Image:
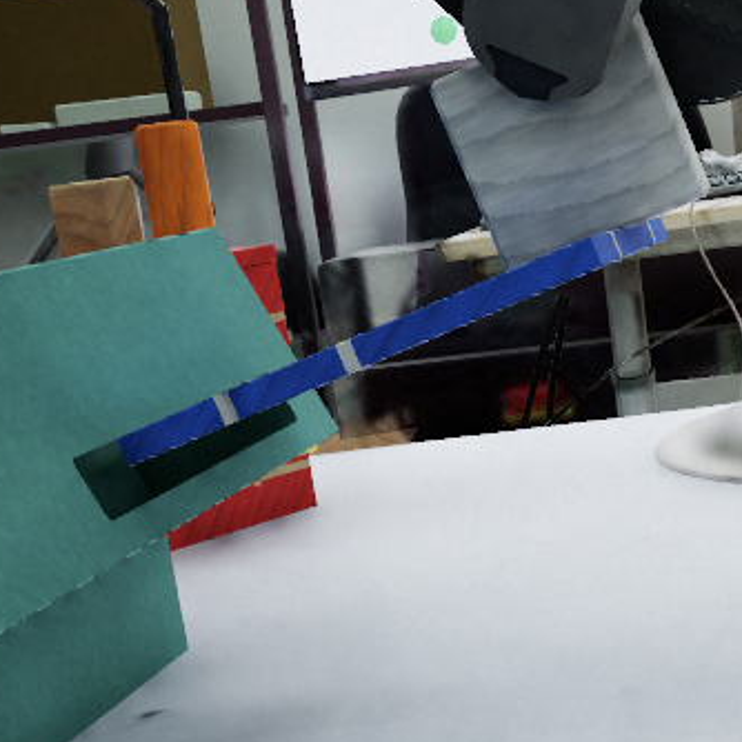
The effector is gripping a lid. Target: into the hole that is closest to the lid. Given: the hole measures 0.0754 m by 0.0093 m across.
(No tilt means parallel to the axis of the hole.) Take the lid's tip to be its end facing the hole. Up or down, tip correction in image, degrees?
Down 7°
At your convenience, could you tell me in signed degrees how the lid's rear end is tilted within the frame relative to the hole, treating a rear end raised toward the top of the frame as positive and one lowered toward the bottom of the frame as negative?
-7°
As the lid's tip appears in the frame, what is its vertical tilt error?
Tip tilted up
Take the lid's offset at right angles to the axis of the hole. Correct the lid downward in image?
Yes
